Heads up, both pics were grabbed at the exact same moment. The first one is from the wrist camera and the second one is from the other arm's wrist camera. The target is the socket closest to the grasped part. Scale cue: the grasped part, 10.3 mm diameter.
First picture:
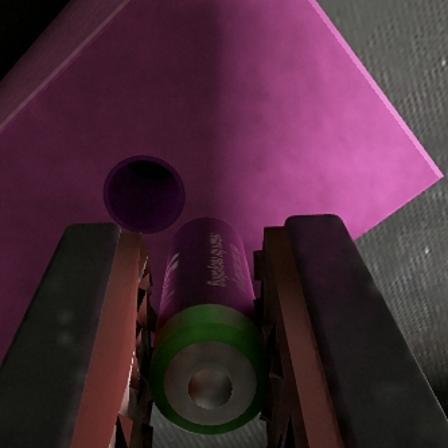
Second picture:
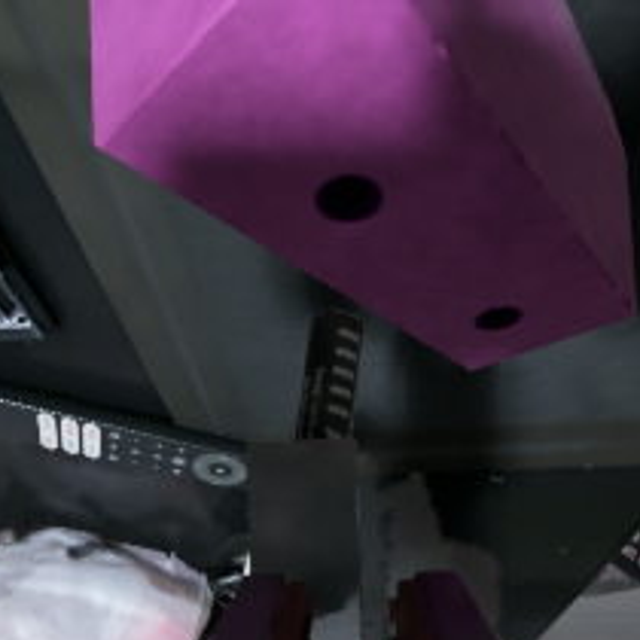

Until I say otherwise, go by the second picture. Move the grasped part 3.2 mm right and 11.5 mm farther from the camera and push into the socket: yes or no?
No. Swing the grasped part's rear end 10° right, pivoting on its leading end. Then make that move, and guide it straight in.
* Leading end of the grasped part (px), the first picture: [206, 252]
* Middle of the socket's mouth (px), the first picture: [144, 195]
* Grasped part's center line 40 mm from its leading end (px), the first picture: [209, 368]
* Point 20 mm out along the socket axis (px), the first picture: [133, 241]
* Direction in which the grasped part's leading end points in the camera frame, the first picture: [0.03, -0.35, 0.94]
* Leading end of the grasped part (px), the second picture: [338, 323]
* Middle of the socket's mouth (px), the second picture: [349, 200]
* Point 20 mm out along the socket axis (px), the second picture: [353, 293]
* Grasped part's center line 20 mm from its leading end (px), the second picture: [324, 426]
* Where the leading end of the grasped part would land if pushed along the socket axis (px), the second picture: [330, 158]
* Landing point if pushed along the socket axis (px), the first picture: [207, 176]
